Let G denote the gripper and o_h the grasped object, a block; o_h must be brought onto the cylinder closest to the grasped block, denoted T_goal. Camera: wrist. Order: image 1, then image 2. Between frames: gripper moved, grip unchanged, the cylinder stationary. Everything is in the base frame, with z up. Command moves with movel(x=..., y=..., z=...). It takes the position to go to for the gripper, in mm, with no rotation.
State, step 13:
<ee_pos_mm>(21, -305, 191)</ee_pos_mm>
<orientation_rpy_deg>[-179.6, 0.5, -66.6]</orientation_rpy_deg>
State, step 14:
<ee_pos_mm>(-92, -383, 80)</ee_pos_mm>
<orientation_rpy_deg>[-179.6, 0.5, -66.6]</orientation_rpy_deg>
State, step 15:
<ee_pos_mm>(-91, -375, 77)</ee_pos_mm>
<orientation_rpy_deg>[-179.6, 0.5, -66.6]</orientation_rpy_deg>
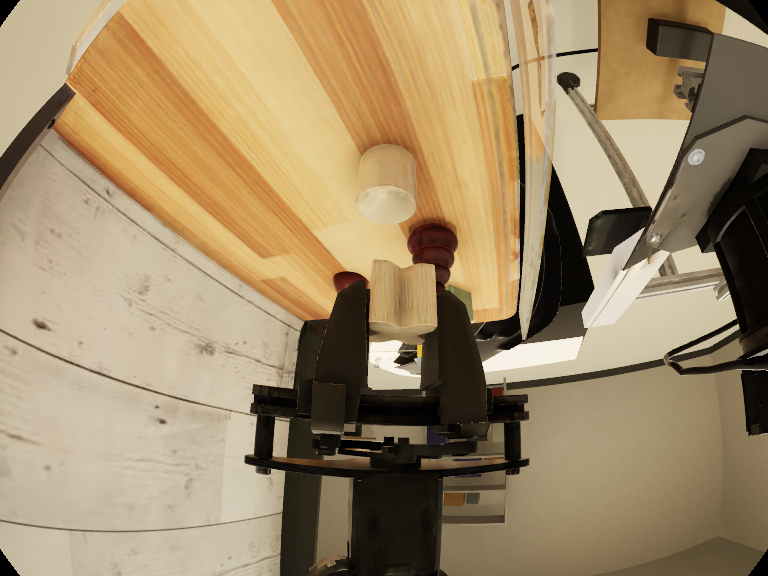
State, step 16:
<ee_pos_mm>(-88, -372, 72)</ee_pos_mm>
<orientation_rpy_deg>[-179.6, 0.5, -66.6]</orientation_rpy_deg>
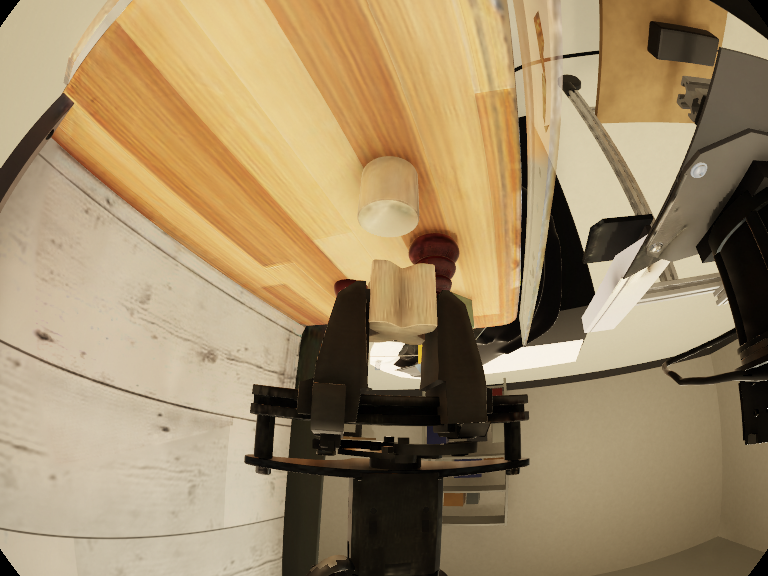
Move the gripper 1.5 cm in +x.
movel(x=-73, y=-372, z=72)
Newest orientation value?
[-179.6, 0.5, -66.6]
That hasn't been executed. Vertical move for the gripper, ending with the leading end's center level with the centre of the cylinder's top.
movel(x=-88, y=-372, z=40)
